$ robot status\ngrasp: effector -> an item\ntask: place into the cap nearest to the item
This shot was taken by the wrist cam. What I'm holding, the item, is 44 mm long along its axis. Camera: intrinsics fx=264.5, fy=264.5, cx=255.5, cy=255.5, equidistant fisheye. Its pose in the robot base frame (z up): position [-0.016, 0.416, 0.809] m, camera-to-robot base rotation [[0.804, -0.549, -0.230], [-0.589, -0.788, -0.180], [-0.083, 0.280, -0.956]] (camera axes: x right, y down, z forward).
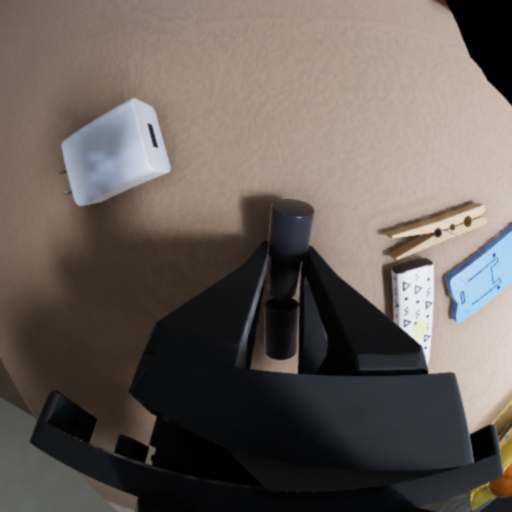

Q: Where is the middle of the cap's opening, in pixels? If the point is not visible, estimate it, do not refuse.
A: (281, 303)
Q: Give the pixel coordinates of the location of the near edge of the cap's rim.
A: (281, 311)
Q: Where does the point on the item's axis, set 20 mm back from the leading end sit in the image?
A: (286, 256)
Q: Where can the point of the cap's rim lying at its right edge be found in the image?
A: (297, 303)
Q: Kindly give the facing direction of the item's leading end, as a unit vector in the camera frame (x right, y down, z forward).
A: [-0.05, 0.83, 0.56]
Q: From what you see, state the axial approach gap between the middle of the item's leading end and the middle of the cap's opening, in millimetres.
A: 7.3
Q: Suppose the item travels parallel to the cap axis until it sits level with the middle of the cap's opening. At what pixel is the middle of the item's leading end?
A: (281, 303)
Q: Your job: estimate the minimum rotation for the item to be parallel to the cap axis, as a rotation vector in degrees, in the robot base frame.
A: [-14, 10, 6]
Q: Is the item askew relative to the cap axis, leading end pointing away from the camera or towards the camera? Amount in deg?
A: 17 degrees away
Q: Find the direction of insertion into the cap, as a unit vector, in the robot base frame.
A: [-0.57, -0.82, 0.00]
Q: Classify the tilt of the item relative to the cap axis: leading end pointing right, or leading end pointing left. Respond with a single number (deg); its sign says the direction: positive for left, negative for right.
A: +6
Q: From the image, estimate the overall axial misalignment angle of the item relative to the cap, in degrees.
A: 18
